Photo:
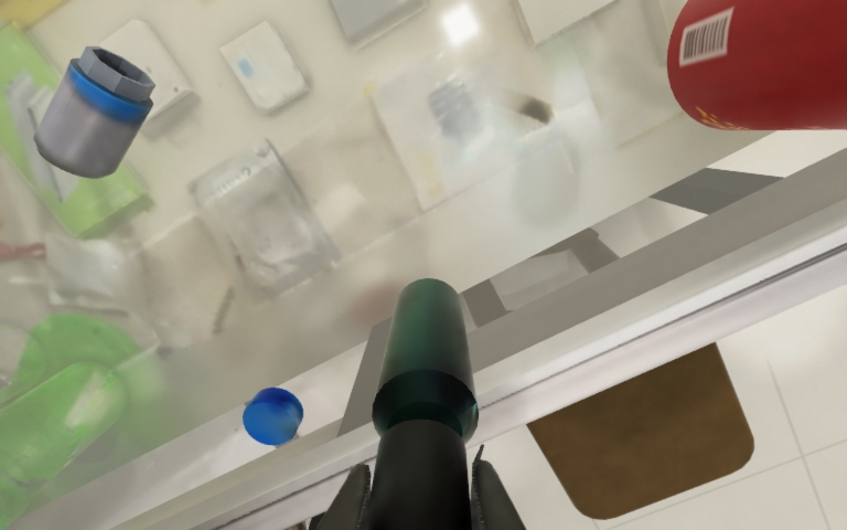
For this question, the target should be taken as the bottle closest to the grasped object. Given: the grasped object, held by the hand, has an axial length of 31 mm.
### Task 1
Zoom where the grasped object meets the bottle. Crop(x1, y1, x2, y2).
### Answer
crop(320, 330, 520, 530)
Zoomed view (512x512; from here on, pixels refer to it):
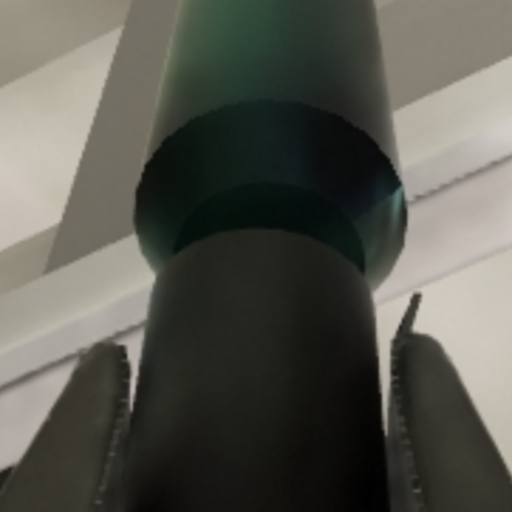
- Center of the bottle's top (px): (268, 264)
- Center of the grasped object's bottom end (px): (261, 311)
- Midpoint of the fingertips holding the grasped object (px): (261, 385)
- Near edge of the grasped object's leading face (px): (264, 228)
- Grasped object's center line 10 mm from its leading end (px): (257, 411)
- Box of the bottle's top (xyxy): [164, 175, 372, 348]
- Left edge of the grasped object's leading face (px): (148, 306)
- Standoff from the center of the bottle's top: 0.0058 m
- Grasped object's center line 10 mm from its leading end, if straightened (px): (258, 398)
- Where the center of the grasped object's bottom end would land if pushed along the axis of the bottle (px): (263, 268)

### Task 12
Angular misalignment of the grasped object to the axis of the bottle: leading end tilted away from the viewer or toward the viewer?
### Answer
Toward

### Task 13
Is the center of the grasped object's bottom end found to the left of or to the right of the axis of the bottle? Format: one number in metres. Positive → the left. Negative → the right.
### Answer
0.0005

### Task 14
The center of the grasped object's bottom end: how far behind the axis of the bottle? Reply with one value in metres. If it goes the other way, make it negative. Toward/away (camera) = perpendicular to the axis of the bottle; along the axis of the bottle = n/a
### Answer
0.0005
